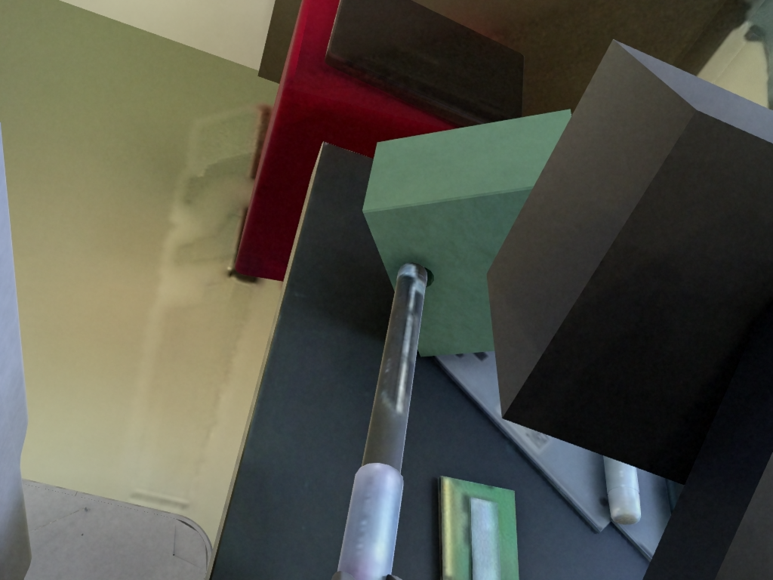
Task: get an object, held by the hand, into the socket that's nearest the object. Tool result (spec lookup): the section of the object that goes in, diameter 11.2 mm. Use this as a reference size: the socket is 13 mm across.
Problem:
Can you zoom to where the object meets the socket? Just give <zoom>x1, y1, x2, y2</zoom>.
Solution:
<zoom>350, 220, 510, 380</zoom>
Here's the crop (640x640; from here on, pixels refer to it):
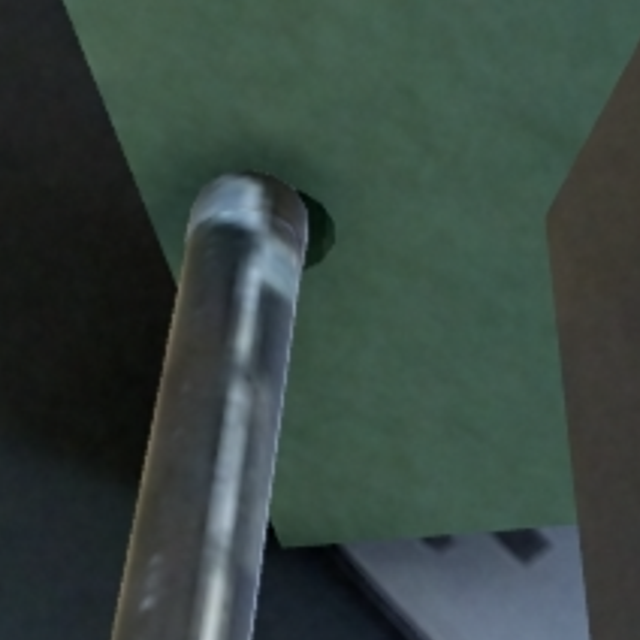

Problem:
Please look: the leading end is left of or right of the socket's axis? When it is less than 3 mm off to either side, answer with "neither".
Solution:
neither

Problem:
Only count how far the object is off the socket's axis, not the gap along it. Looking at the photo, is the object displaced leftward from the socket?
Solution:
Yes

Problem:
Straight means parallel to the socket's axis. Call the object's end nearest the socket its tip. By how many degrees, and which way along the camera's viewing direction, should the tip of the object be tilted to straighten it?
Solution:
10° toward the camera

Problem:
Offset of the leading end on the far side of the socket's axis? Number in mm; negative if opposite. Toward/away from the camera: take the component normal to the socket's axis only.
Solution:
-5

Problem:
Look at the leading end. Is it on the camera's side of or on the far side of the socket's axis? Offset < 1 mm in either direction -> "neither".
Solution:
Camera's side
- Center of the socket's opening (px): [269, 230]
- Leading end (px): [250, 214]
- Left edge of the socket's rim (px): [202, 221]
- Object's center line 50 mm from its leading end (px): [192, 575]
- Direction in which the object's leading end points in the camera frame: [0.12, -0.60, 0.79]
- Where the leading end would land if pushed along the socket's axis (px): [254, 189]
